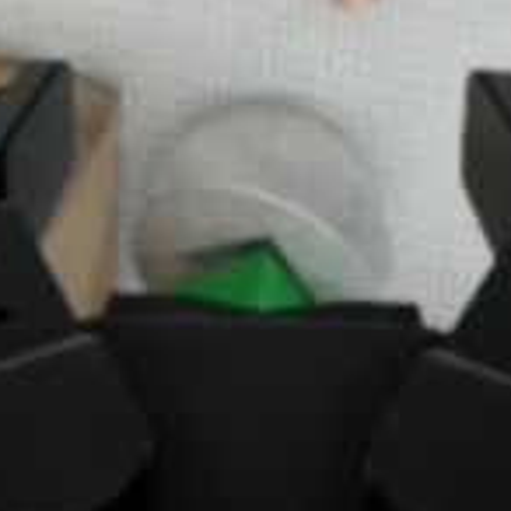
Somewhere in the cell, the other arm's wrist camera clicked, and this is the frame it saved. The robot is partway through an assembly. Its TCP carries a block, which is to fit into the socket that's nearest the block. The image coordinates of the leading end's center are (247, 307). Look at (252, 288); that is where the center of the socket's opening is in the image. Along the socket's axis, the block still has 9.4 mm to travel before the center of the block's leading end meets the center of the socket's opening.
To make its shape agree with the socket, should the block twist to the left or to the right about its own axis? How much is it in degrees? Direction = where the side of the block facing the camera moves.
Right, 2°
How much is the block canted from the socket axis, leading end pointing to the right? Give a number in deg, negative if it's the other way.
-10
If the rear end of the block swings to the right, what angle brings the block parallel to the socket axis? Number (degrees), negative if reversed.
-10
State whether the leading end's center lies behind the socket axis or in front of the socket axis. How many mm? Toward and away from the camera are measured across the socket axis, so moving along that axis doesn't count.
Unclear from this view: somewhere between 1 mm behind and 14 mm behind. A closer look or another angle would help.
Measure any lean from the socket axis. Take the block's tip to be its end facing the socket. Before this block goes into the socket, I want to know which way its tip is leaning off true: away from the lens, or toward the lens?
Away from the lens
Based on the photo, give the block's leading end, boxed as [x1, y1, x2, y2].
[166, 249, 329, 359]
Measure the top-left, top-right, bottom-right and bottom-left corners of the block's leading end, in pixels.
(166, 285), (264, 249), (329, 329), (232, 359)
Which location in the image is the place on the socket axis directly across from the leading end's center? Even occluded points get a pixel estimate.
(246, 302)
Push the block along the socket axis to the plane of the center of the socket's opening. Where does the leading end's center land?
(253, 292)
